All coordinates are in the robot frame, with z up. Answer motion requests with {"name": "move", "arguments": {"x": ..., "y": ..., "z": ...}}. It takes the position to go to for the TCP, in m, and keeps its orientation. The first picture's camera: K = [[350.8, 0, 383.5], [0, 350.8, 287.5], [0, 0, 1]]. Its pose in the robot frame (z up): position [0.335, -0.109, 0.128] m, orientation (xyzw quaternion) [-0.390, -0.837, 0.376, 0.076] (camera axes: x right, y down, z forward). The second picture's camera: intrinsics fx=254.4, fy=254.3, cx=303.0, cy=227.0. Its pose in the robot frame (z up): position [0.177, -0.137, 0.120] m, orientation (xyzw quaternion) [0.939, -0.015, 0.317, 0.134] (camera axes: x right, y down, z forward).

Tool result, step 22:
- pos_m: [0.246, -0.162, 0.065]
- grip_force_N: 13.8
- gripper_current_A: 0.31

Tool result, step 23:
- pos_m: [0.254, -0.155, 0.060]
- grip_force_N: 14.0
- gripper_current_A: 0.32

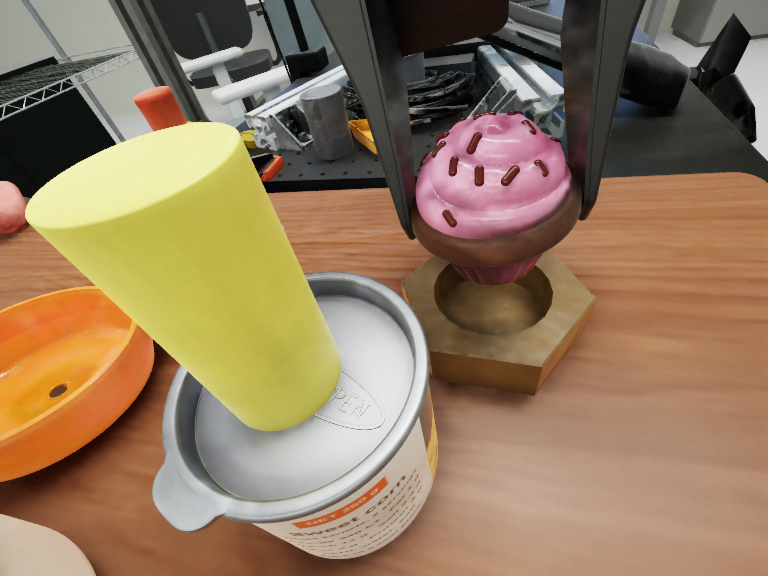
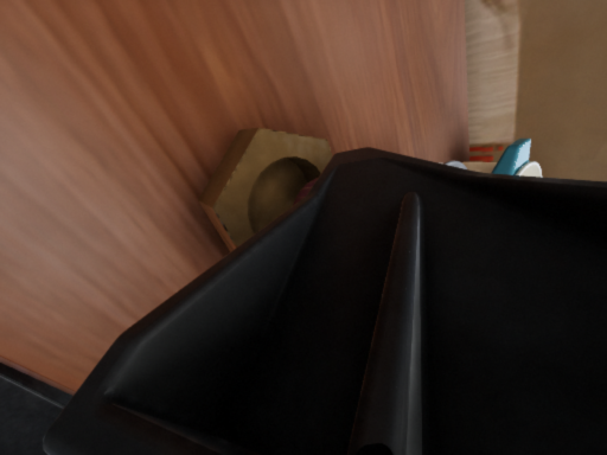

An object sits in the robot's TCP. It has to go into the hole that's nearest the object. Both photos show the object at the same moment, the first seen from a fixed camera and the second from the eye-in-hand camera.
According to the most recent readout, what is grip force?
14.0 N

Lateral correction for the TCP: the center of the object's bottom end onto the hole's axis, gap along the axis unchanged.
{"name": "move", "arguments": {"x": 0.254, "y": -0.155, "z": 0.060}}

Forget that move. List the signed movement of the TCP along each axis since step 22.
[0.008, 0.007, -0.005]

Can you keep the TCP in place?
{"name": "move", "arguments": {"x": 0.254, "y": -0.155, "z": 0.060}}
